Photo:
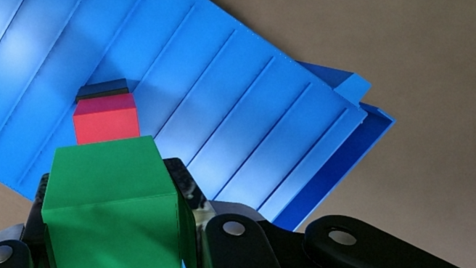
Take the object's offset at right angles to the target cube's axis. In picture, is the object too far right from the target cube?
Yes

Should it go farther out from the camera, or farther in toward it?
Farther out from the camera, 5.4 mm.

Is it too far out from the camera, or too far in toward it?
Too far in toward the camera, 5.4 mm.

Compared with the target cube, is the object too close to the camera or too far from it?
Too close

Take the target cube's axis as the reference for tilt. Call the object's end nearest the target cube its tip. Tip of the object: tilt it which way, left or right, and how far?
4° to the right

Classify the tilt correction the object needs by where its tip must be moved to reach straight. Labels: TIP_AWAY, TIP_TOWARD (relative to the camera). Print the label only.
TIP_AWAY

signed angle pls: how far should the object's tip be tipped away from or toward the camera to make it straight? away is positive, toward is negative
+4°
